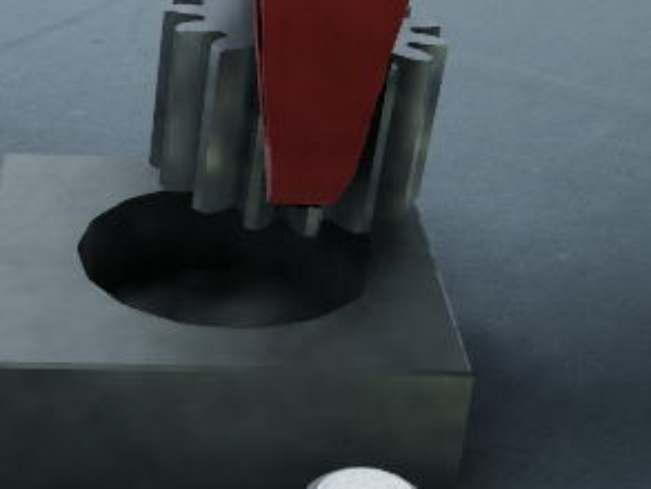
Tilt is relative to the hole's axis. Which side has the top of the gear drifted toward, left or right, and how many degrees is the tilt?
Right, 4°
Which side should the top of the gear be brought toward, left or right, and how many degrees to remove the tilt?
Left, 4°
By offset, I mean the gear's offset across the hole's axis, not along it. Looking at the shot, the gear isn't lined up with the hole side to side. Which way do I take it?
Left
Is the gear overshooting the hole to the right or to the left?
right
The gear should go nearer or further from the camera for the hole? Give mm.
Nearer, 16 mm.
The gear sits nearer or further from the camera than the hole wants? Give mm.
Further, 16 mm.
